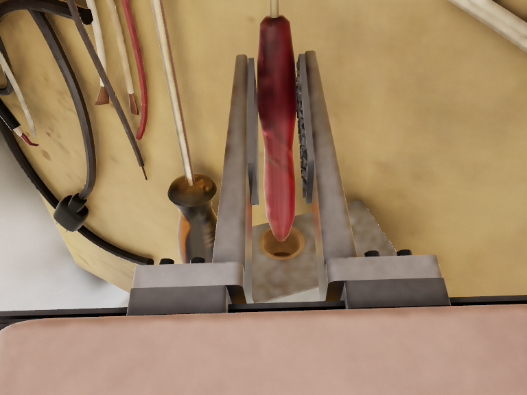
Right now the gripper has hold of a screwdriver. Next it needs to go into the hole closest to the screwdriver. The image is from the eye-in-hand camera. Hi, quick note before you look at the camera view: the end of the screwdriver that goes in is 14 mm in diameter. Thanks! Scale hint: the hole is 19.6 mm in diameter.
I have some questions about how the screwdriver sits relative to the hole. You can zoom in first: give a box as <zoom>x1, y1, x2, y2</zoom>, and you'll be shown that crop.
<zoom>210, 150, 350, 290</zoom>
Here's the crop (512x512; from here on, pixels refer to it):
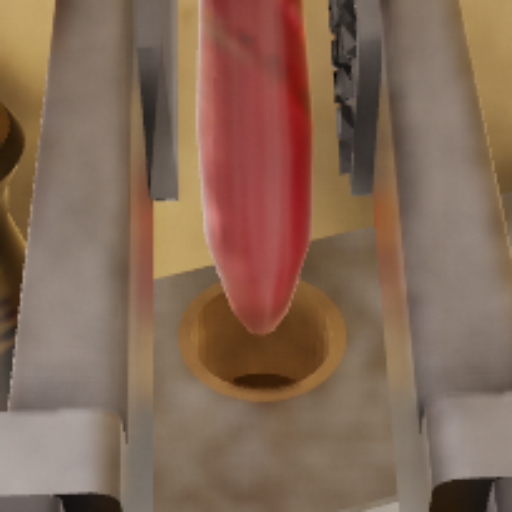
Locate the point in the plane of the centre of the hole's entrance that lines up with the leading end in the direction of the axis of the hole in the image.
x=261, y=346
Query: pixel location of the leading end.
x=261, y=324
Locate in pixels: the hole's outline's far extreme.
x=261, y=282
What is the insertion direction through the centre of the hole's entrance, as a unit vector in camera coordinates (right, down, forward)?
[0.03, 0.72, 0.69]
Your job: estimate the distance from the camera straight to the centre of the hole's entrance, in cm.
23.1 cm
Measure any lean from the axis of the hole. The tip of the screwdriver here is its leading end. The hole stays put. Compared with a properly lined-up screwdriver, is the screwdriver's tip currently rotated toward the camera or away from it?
The tip is rotated 3.7° toward the camera.
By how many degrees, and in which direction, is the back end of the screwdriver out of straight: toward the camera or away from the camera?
3.7°, away from the camera
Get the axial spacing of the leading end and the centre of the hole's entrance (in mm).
4.7 mm
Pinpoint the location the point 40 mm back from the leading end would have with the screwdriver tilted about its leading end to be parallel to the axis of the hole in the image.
x=259, y=105
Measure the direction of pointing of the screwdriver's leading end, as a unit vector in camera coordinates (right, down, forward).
[0.05, 0.76, 0.65]
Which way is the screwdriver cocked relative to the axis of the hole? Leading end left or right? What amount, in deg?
right, 1.1 degrees
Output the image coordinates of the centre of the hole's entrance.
x=262, y=334
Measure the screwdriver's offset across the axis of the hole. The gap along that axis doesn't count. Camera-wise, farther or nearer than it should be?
Nearer
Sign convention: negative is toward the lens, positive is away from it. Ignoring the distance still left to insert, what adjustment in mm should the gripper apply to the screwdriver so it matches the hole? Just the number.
2.2
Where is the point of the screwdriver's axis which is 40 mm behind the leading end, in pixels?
x=252, y=92
